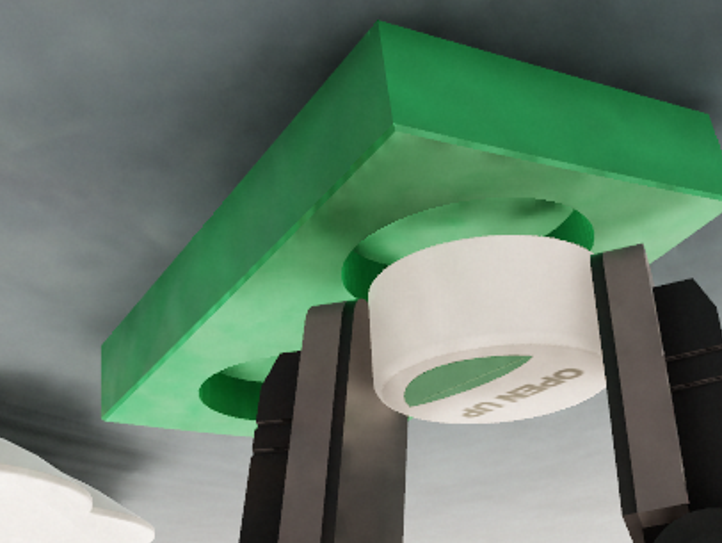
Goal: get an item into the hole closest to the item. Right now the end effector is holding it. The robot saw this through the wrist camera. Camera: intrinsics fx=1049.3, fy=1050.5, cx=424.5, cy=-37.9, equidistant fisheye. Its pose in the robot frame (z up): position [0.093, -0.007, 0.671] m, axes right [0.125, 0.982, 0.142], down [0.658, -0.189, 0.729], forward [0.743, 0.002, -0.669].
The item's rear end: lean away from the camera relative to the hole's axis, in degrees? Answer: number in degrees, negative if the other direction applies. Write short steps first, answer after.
If it were straight, the item would be seen about 66° from end-on
It's seen about 65° from end-on
Its rear end leans 66 - 65 = 1° closer to the camera, so its leading end points farther from the camera
So: -1
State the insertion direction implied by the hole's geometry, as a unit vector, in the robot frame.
[0.00, 0.00, -1.00]
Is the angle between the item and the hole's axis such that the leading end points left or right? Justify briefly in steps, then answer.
Leading end at [488, 290]
10 mm back along its center line: [495, 359]
If it were straight, that would be at [501, 359]
The difference has a component of 6.5 px left
At about 7.86 px/mm, that's 6.5 / 7.86 = 0.8 mm
Its rear end leans asin(0.8 / 10) = 5° that way, so its leading end points right
So: right
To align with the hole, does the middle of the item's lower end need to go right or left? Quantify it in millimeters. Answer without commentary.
1.8 mm left
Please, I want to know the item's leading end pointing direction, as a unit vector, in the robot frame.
[0.02, 0.08, -1.00]
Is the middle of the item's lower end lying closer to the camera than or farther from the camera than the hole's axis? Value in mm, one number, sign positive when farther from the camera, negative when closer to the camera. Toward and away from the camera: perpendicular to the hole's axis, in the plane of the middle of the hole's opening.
-9.0
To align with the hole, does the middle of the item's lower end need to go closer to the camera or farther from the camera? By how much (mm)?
9.0 mm farther
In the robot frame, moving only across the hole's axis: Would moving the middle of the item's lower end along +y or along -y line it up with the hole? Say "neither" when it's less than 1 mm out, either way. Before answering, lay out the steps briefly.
Move right ≈ -1.8 mm, along [0.00, 1.00, 0.00]
Move farther from the camera ≈ 9.0 mm, along [1.00, 0.00, 0.00]
y: -1.8 × 1.0 + 9.0 × 0.0 = -1.8 mm
So: -y
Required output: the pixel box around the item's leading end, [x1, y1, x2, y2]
[368, 233, 606, 336]
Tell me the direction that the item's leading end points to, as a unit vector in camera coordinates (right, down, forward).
[-0.06, -0.73, 0.68]
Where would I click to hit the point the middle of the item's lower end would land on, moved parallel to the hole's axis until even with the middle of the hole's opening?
[476, 232]
